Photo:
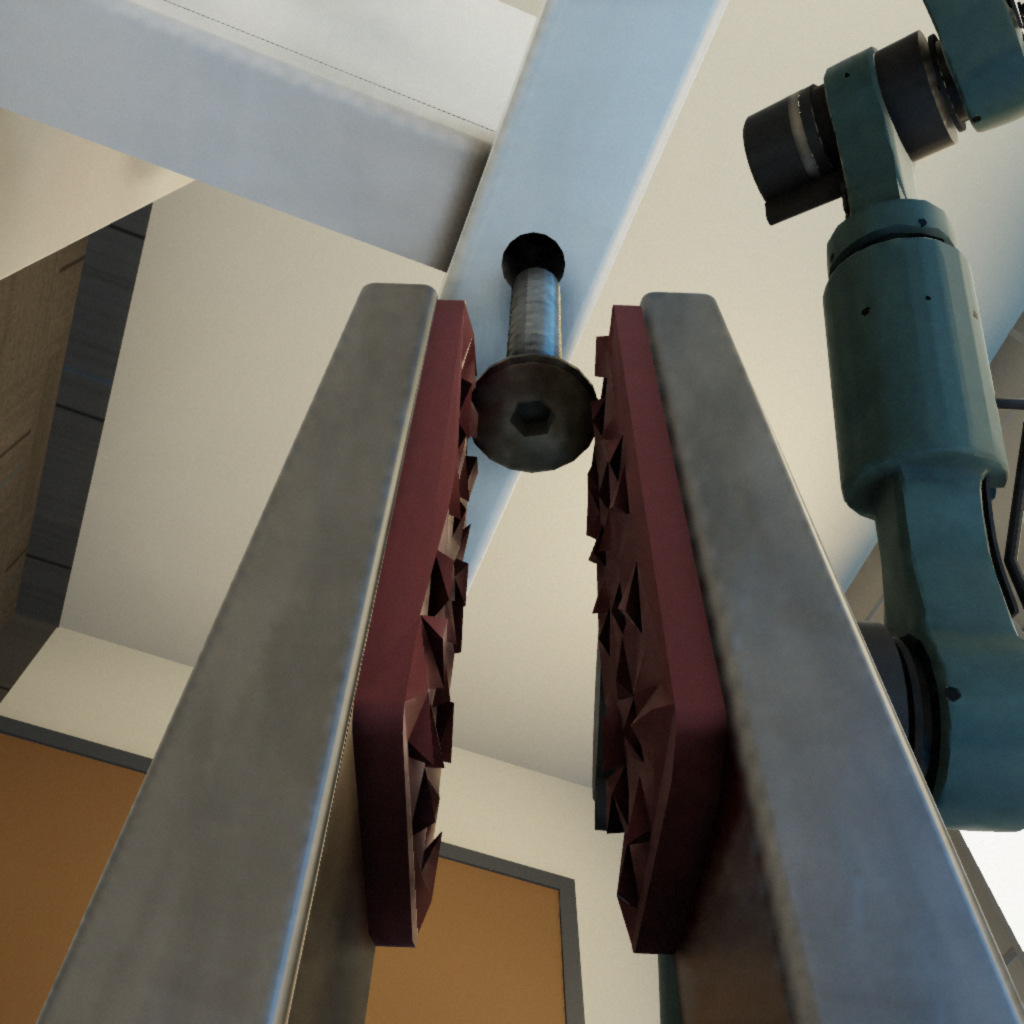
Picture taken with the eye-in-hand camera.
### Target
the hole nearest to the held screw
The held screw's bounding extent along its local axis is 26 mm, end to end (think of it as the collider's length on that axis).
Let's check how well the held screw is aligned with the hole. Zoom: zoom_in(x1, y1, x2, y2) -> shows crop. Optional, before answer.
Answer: zoom_in(420, 250, 690, 520)
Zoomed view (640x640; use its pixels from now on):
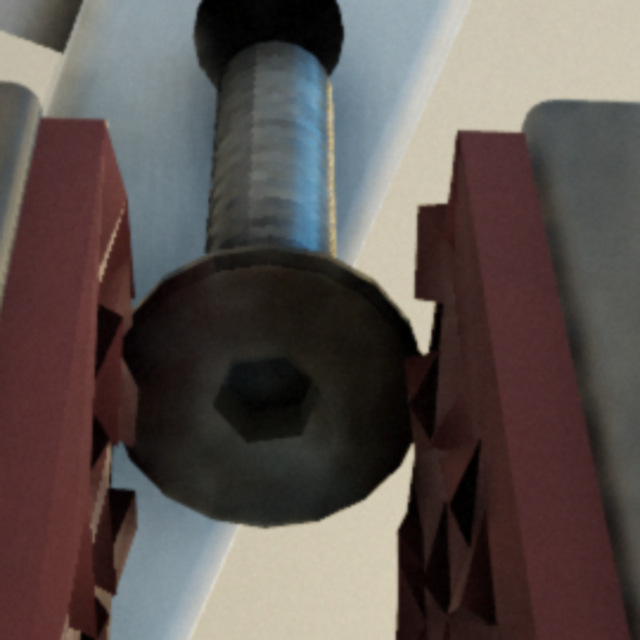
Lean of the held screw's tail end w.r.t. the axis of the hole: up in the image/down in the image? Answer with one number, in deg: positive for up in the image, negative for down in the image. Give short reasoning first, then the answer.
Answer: Leading end at (274, 91)
20 mm back along its center line: (268, 315)
If it were straight, that would be at (279, 255)
The difference has a component of 61.0 px down in the image
At about 27.64 px/mm, that's 61.0 / 27.64 = 2.2 mm
Its tail end leans asin(2.2 / 20) = 6° that way, so its leading end points up in the image
So: -6
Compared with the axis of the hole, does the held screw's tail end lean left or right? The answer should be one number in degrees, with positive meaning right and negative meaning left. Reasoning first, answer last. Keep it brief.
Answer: Leading end at (274, 91)
20 mm back along its center line: (268, 315)
If it were straight, that would be at (279, 255)
The difference has a component of 9.3 px left
At about 29.21 px/mm, that's 9.3 / 29.21 = 0.3 mm
Its tail end leans asin(0.3 / 20) = 1° that way, so its leading end points right
So: -1
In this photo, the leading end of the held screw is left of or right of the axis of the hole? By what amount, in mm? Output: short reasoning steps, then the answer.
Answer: Leading end at (274, 91), hole at (268, 35)
Gap along the axis ≈ 3.2 mm
Pushed straight in, it lands at (274, 70)
Its miss has a component of 6.0 px right
Scale that way ≈ 23.43 px/mm
Offset = 6.0 / 23.43 = 0.3 mm
So: 0.3 mm right
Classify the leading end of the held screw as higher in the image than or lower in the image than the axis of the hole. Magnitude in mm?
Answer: 1.5 mm lower
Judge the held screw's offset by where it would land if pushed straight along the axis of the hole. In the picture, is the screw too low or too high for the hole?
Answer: It's too low in the picture.
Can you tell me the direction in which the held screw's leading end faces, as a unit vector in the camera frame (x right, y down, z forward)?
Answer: [0.03, -0.58, 0.82]
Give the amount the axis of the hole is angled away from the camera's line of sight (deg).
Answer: 14
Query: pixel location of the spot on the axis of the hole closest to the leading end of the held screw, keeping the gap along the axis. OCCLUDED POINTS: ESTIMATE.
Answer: (268, 54)
